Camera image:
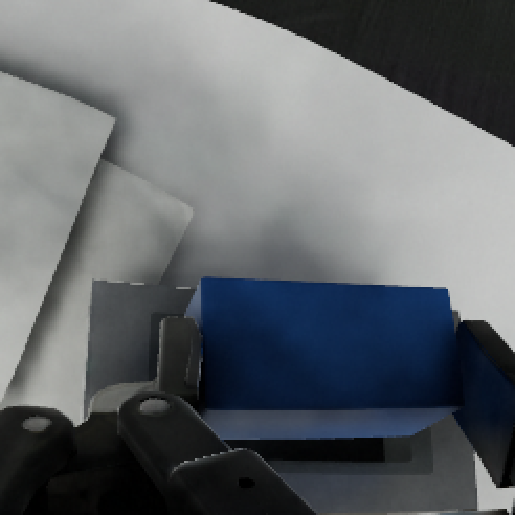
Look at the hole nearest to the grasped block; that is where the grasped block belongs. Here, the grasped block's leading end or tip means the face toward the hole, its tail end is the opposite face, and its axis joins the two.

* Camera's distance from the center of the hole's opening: 19.2 cm
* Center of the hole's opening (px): x=296, y=396

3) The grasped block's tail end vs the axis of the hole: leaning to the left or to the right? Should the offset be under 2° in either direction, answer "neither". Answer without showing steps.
neither
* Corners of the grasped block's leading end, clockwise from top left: x=178, y=324, x=399, y=330, x=412, y=436, x=181, y=440

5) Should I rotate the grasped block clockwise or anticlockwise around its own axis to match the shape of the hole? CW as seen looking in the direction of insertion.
Clockwise

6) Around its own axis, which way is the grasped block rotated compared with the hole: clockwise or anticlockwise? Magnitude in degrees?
Anticlockwise, 2.8°
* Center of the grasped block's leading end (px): x=298, y=382
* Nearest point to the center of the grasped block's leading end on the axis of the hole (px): x=305, y=389
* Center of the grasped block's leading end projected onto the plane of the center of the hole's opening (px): x=289, y=390
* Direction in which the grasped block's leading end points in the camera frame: [-0.18, 0.43, 0.88]
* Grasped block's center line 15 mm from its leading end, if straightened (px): x=318, y=364

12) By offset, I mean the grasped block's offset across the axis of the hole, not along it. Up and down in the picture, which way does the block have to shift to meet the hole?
Down
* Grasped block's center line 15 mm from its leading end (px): x=318, y=363
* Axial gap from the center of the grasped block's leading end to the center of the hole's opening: 7.1 mm
